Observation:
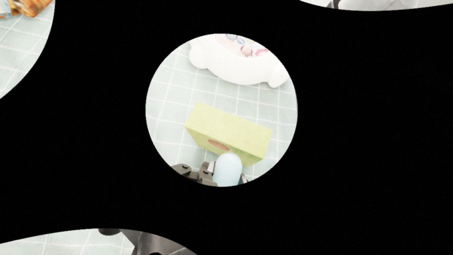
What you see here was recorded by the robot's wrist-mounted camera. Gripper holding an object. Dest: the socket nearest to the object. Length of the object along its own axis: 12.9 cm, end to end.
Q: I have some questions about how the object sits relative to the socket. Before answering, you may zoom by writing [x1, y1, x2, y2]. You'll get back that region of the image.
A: [190, 120, 290, 220]
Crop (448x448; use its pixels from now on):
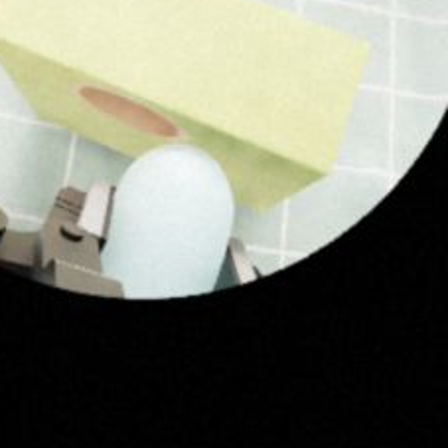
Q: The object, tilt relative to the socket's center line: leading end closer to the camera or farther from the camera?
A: Farther
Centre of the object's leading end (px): [194, 148]
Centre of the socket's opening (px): [129, 112]
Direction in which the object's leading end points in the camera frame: [0.34, -0.85, 0.40]
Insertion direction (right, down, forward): [0.39, -0.86, 0.34]
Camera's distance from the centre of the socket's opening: 18.3 cm
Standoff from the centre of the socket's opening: 4.1 mm
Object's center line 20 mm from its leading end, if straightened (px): [165, 219]
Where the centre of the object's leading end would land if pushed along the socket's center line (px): [200, 134]
